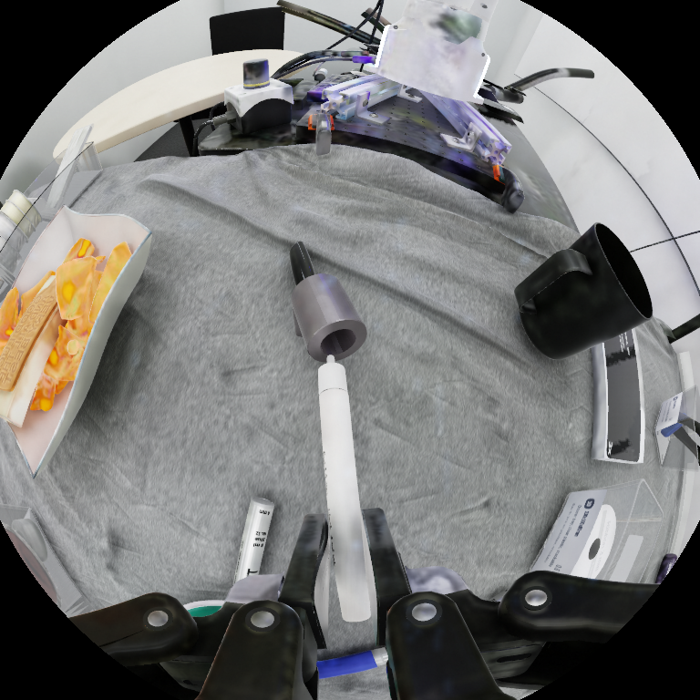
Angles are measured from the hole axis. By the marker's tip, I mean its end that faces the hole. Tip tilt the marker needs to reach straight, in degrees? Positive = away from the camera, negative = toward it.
-7.0°
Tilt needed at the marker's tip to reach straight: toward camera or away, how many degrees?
Toward, 7.0°
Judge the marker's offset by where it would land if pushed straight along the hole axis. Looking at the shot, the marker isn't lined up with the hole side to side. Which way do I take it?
Right
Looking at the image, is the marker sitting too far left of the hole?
Yes
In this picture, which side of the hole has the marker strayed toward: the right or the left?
It has strayed toward the left.
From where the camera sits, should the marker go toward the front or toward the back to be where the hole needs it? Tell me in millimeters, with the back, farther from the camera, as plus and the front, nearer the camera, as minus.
-5 mm
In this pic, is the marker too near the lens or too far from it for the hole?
Too far
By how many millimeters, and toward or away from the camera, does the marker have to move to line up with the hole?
5 mm toward the camera.
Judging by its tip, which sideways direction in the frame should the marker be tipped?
Left
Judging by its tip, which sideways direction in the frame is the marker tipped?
Right
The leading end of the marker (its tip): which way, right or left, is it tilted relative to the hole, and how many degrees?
Right, 13.9°
